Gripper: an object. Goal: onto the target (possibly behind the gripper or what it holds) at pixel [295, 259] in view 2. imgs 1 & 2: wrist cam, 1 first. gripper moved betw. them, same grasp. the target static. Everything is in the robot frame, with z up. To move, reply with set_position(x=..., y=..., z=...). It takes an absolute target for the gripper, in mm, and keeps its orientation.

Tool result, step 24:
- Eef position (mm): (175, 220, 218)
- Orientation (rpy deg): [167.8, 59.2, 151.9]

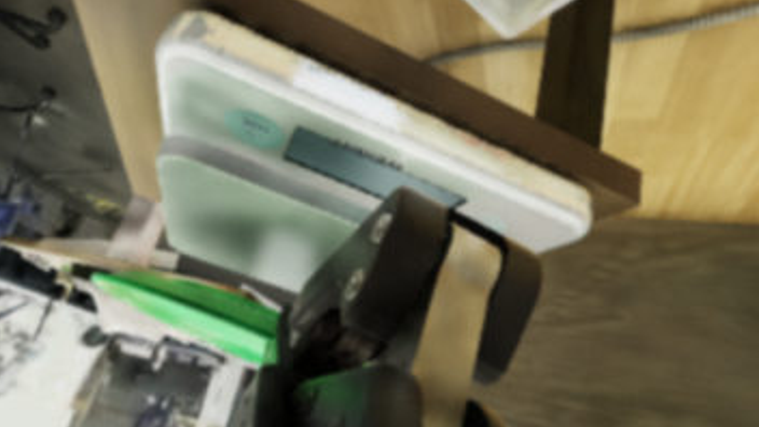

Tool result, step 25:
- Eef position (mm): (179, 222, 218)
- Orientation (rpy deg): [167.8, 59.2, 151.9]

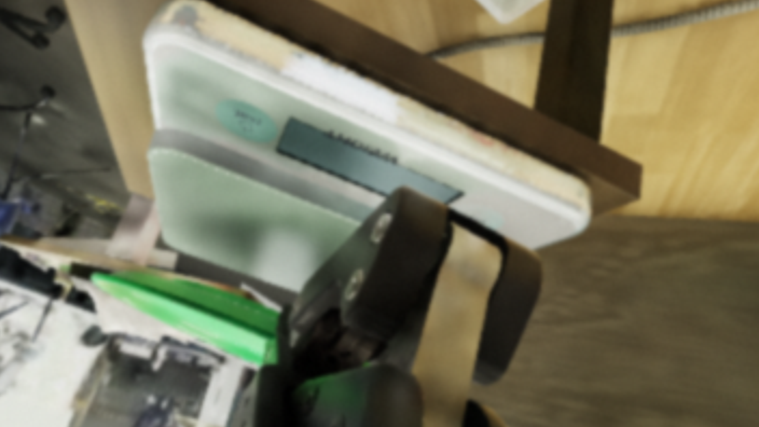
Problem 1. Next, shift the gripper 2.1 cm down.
set_position(x=179, y=222, z=197)
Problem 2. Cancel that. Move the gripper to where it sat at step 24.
set_position(x=175, y=220, z=218)
